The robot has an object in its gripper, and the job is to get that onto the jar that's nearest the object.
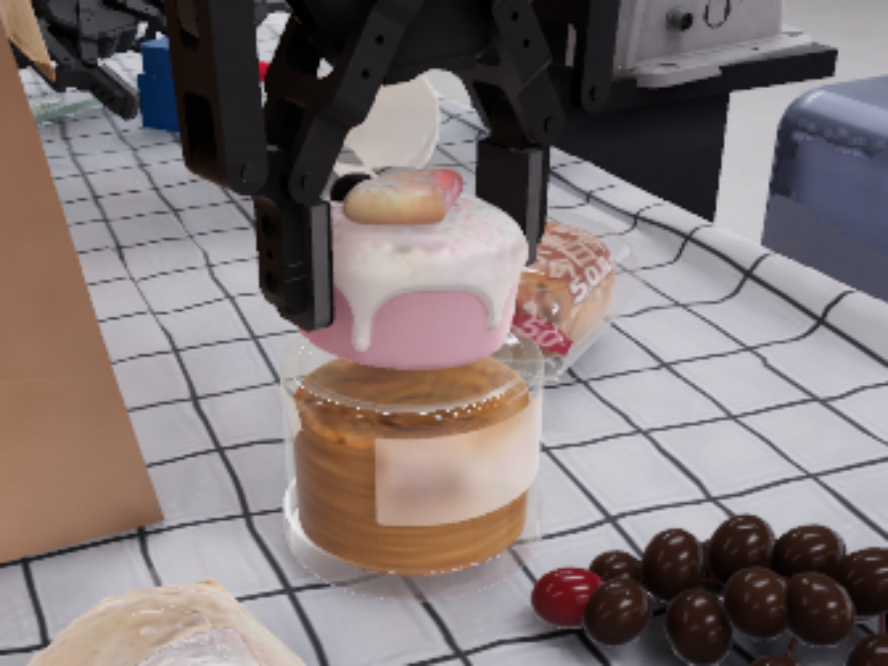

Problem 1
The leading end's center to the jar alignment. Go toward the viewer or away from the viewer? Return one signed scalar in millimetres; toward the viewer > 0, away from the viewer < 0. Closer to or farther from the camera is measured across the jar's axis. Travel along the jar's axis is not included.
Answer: 3.9
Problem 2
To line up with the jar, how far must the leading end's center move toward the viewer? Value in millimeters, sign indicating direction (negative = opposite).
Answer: 3.9
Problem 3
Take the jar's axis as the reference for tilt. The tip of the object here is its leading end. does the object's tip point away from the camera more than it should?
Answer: no
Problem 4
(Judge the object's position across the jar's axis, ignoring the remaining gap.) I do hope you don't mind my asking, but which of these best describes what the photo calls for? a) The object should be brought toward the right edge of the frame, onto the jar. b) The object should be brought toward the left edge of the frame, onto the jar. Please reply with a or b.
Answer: a
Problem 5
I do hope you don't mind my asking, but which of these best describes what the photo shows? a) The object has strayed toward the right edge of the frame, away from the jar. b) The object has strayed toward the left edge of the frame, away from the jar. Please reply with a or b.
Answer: b
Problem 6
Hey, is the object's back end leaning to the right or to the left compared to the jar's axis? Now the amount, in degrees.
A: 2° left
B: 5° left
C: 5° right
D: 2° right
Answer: C
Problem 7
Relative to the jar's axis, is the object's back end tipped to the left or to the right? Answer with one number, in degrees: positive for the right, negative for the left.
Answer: 5
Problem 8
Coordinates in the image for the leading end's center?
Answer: (402, 330)
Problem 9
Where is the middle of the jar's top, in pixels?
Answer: (409, 354)
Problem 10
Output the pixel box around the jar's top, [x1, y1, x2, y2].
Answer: [281, 302, 542, 416]
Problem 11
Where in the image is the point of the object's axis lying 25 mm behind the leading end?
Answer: (408, 252)
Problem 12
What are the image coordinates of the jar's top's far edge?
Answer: (408, 302)
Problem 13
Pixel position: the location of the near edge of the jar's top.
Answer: (410, 416)
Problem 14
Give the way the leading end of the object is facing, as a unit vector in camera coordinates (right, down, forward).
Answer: [-0.02, 0.88, 0.48]
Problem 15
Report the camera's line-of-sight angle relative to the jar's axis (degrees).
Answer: 64°
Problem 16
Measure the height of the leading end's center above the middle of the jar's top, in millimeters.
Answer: 6.5 mm
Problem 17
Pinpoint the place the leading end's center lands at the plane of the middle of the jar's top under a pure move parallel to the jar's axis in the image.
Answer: (402, 349)
